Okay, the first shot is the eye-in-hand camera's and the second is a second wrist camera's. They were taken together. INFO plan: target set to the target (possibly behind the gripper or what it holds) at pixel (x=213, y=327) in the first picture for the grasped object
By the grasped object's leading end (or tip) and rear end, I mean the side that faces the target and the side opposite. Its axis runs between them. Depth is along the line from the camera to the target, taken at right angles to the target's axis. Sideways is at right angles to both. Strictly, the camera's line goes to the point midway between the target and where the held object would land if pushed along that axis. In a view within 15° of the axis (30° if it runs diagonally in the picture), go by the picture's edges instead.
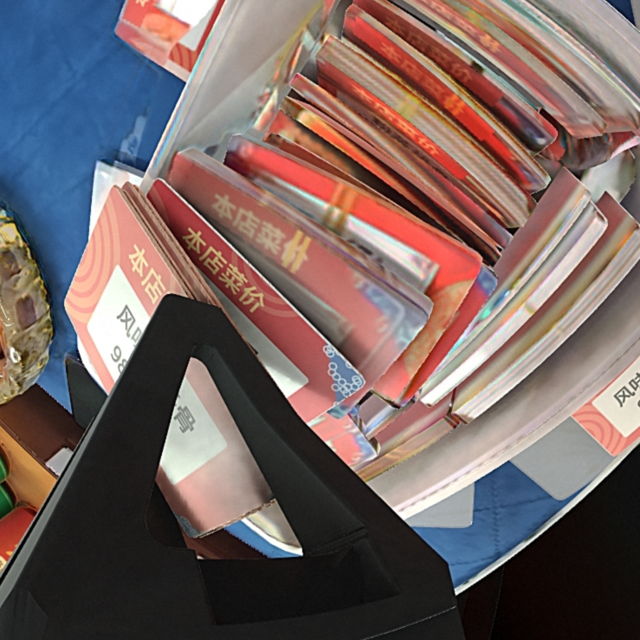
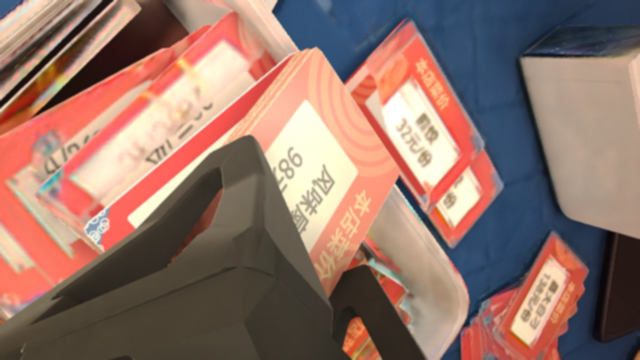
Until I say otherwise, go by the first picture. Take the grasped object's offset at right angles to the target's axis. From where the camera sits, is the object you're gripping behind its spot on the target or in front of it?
In front
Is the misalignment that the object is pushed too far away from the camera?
No
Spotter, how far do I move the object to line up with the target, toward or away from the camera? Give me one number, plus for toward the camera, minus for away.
-1 mm
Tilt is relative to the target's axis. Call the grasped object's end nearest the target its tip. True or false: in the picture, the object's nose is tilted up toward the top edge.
False
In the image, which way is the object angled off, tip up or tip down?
Tip down
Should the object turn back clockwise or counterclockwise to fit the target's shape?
clockwise
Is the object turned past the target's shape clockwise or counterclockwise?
counterclockwise
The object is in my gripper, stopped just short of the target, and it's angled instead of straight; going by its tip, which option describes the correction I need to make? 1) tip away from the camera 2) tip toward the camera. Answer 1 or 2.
1
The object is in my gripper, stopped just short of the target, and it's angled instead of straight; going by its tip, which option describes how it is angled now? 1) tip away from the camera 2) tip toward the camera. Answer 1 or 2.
2
